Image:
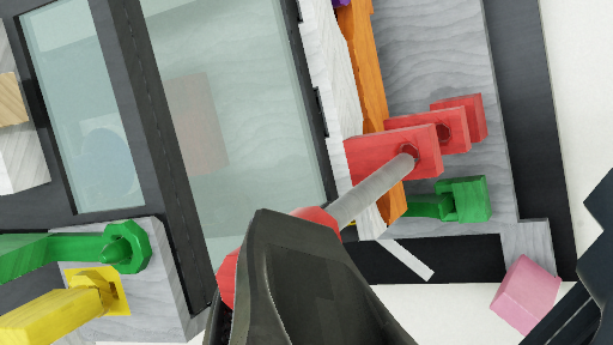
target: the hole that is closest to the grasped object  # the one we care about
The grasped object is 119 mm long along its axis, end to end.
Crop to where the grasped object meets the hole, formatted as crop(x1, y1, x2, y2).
crop(330, 110, 450, 230)
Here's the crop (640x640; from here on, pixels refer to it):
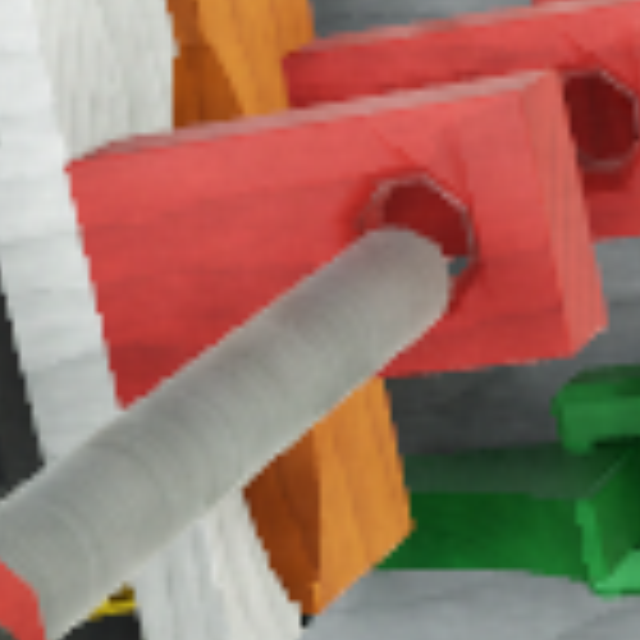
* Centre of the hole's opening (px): [404, 244]
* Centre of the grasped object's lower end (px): [423, 260]
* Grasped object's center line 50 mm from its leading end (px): [160, 466]
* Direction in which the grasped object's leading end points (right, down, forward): [0.46, -0.27, 0.85]
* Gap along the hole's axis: 2.9 mm
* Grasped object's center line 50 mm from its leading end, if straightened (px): [147, 455]
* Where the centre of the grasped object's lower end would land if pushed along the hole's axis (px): [436, 251]
